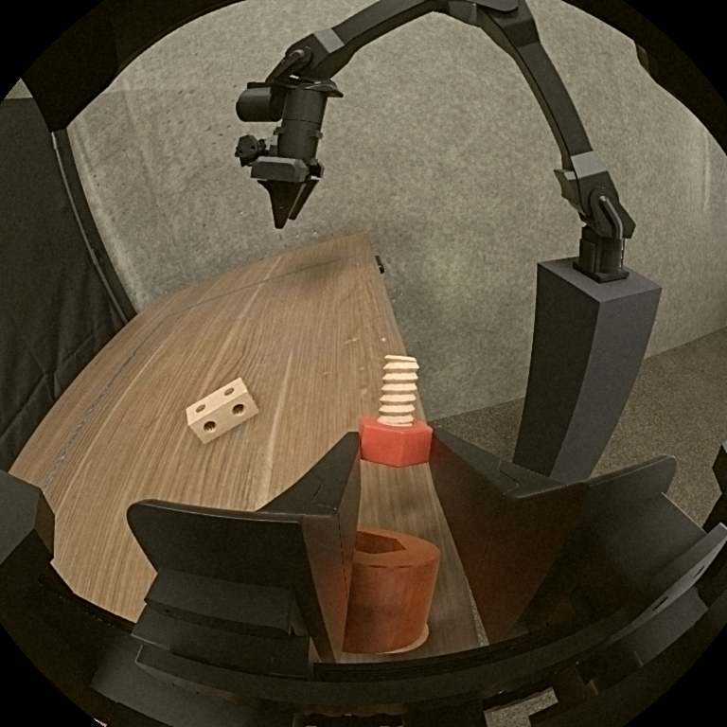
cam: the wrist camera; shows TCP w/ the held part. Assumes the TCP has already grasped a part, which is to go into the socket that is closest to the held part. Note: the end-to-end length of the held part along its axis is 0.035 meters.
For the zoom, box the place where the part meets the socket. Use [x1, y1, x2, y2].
[250, 320, 560, 630]
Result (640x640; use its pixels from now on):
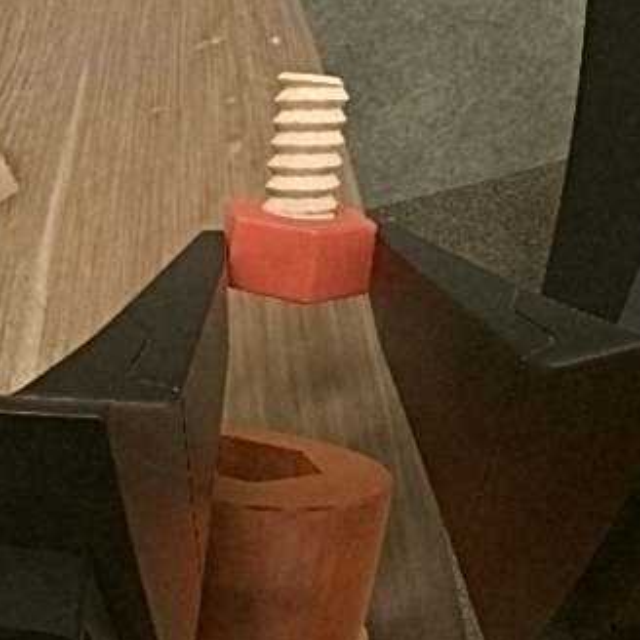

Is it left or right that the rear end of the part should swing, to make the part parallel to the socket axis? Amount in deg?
1.2 degrees right

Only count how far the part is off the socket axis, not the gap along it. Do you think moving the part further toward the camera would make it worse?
Yes

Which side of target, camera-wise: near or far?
Near.

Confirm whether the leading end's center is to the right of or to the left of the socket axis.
Right

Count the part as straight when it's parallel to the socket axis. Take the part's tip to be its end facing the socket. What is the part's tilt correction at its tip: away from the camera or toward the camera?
The tip needs 17.9° toward the camera.

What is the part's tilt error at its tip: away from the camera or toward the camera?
The tip is off by 17.9° away from the camera.
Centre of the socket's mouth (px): (236, 455)
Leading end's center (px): (290, 280)
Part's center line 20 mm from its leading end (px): (304, 166)
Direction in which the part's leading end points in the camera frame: [-0.10, 0.99, -0.01]
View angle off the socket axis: 75.5 degrees
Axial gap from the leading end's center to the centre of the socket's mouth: 33.7 mm
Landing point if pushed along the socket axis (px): (262, 467)
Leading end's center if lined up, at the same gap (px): (263, 277)
